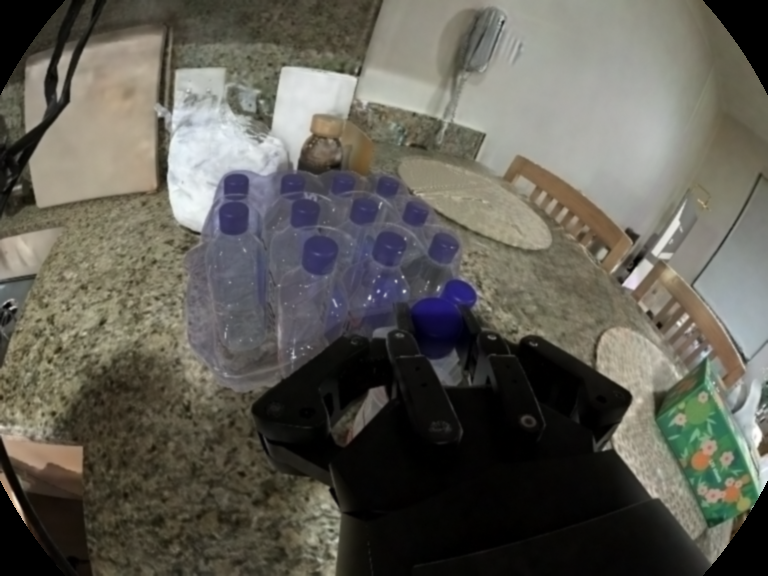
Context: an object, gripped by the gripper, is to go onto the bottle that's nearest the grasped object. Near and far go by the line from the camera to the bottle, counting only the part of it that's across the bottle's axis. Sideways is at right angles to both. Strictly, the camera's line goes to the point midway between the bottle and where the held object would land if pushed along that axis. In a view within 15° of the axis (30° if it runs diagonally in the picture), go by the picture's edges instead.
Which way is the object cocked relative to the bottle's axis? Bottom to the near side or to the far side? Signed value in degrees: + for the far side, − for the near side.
10
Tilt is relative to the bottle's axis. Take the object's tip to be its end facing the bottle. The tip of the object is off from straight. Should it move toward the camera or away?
toward
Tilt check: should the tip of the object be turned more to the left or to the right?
left
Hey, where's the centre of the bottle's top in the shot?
(445, 370)
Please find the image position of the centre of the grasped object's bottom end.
(430, 338)
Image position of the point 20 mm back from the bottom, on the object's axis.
(437, 315)
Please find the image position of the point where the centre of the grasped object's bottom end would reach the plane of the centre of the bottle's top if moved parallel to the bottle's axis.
(419, 355)
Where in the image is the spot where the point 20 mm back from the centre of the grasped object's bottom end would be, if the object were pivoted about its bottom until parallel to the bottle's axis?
(445, 314)
